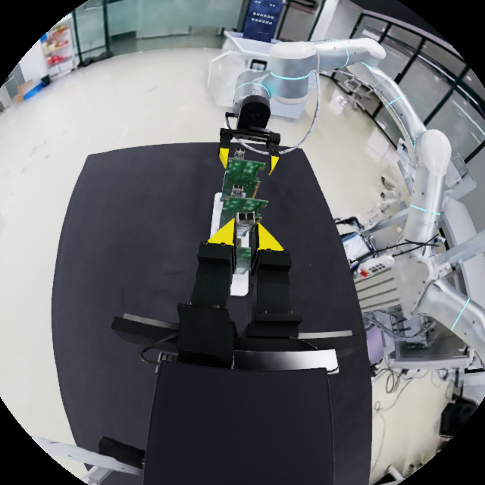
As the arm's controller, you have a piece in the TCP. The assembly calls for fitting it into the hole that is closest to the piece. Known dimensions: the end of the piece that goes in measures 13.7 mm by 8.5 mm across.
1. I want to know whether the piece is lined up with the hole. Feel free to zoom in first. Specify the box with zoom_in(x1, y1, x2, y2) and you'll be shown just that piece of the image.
zoom_in(190, 190, 290, 290)
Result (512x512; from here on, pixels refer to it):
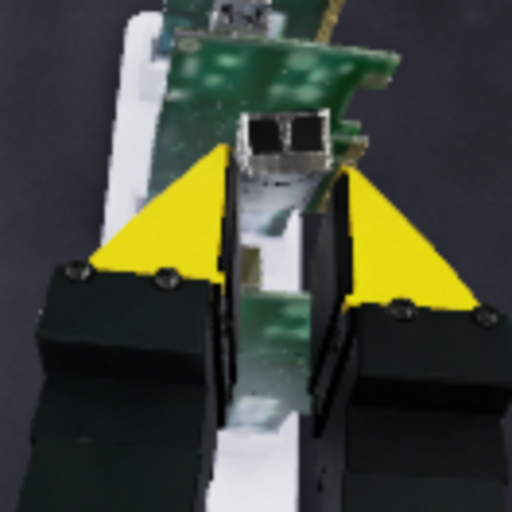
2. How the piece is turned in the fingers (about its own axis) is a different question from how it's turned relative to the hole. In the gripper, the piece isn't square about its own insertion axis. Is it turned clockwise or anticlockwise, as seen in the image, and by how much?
anticlockwise, 10°
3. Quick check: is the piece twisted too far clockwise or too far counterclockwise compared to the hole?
counterclockwise
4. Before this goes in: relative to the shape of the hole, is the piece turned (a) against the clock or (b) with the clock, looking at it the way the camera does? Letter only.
a
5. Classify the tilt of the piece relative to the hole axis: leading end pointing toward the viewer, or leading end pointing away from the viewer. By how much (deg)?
Away, 20 deg
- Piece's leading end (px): [267, 197]
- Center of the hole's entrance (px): [231, 263]
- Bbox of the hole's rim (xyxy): [201, 242, 261, 284]
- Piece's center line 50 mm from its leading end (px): [283, 146]
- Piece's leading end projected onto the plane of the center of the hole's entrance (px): [241, 263]
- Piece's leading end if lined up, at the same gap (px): [256, 197]
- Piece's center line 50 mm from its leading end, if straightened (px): [322, 58]
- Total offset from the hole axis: 2 mm
